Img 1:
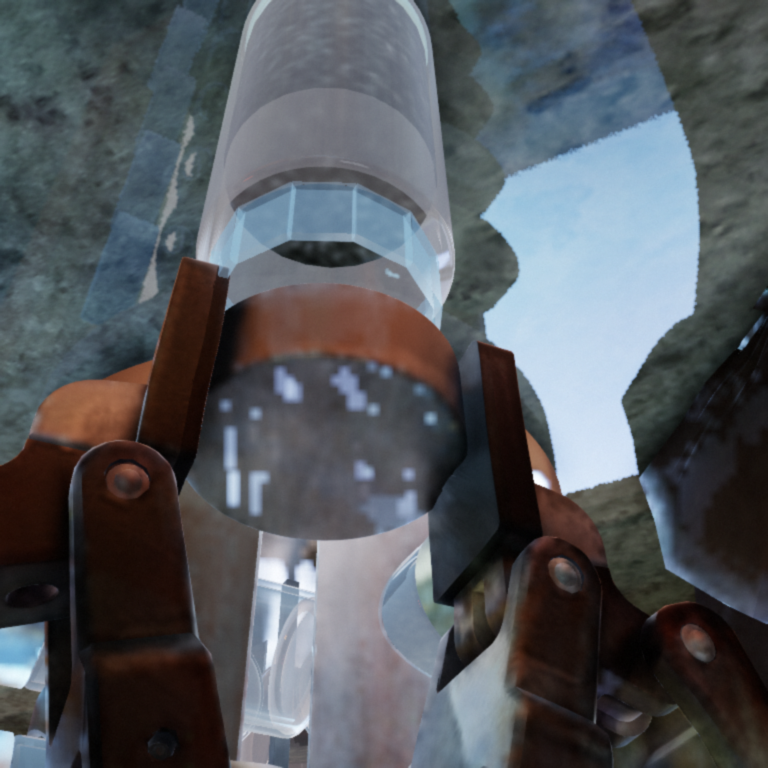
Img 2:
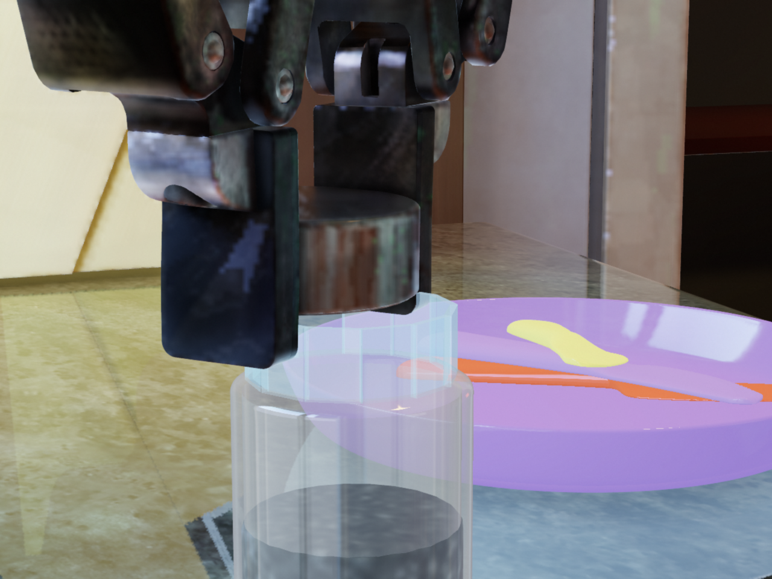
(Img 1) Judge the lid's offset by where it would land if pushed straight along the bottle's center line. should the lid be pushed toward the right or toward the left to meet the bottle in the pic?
toward the left
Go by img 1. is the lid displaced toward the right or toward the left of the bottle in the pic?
toward the right
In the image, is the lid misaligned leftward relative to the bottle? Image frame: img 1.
No
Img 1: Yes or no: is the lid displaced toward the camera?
No
